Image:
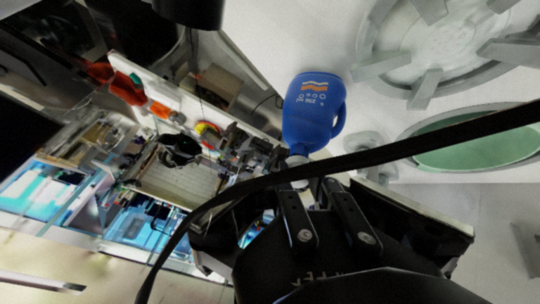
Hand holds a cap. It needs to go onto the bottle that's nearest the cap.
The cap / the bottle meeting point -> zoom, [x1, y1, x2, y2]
[250, 130, 350, 230]
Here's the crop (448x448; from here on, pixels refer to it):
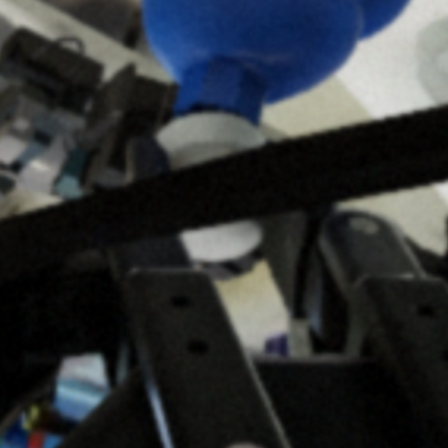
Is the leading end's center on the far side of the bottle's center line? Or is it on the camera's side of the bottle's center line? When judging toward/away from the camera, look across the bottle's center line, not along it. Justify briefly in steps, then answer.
Leading end at (208, 147), bottle at (214, 126)
Gap along the axis ≈ 4.3 mm
Pushed straight on, it lands at (212, 130)
Its miss has a component of 4.8 px away from the camera
Scale that way ≈ 2.09 px/mm
Offset = 4.8 / 2.09 = 2.3 mm
Answer: far side
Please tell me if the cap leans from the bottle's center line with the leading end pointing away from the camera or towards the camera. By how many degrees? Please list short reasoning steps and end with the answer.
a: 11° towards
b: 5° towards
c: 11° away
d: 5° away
If it were straight, the cap would be seen about 64° from end-on
It's seen about 53° from end-on
Its back end leans 64 - 53 = 11° towards the camera, so its leading end points away from the camera
Answer: c
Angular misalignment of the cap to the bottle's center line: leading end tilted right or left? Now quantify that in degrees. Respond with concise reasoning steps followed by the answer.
Leading end at (208, 147)
20 mm back along its center line: (215, 224)
If it were straight, that would be at (187, 229)
The difference has a component of 25.5 px right
At about 4.88 px/mm, that's 25.5 / 4.88 = 5.2 mm
Its back end leans asin(5.2 / 20) = 15° that way, so its leading end points left
Answer: 15° left
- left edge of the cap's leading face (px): (151, 144)
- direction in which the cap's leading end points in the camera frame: [0.03, -0.75, 0.66]
